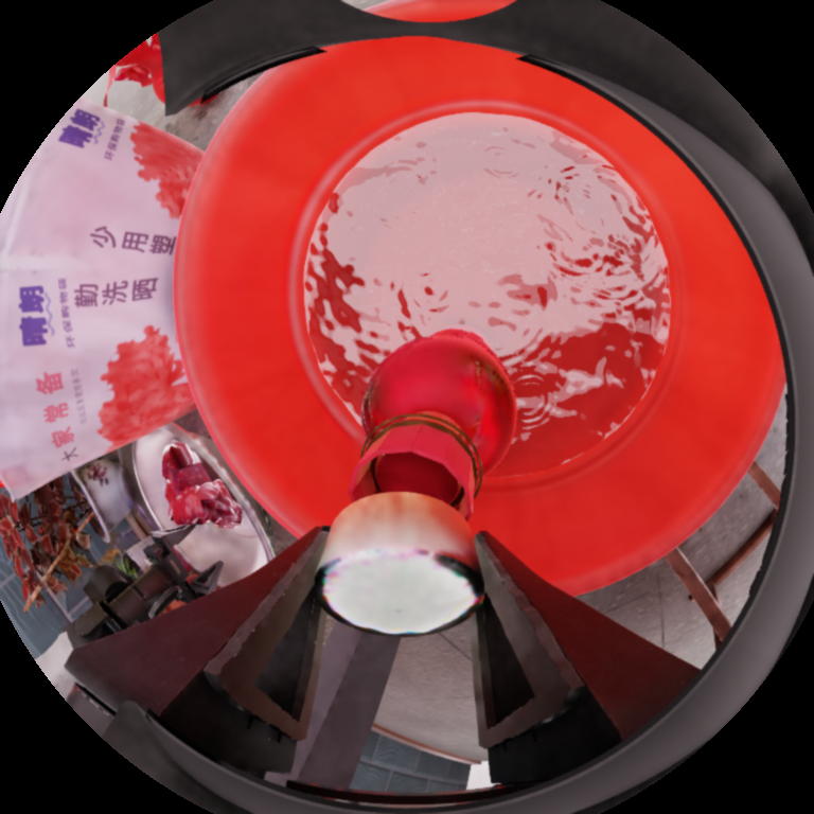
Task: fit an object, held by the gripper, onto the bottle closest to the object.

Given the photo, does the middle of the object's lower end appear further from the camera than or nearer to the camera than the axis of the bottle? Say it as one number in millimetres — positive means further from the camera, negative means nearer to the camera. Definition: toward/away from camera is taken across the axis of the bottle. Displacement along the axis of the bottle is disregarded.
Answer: 12.1

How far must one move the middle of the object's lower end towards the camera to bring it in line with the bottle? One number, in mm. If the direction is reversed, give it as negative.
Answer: 12.1

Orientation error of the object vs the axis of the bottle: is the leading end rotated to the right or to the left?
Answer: left

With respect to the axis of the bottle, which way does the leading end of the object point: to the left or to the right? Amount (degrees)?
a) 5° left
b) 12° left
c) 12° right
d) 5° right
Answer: b

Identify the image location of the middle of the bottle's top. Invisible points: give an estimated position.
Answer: (408, 504)

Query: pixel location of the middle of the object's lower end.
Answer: (400, 545)

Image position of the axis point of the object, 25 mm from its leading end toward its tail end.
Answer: (397, 611)

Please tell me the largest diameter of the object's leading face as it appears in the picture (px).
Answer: 142 px

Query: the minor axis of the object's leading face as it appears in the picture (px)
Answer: 95 px

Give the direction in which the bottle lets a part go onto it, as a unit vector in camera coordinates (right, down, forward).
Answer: [0.23, -0.32, 0.92]

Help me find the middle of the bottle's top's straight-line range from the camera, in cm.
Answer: 9.9 cm

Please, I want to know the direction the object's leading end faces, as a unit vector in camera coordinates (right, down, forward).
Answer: [0.02, -0.37, 0.93]

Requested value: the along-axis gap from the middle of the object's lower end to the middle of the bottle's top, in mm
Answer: 6.6 mm

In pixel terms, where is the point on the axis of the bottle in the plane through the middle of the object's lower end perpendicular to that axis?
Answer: (403, 517)

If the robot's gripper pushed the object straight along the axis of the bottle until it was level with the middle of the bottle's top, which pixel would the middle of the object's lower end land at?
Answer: (405, 532)
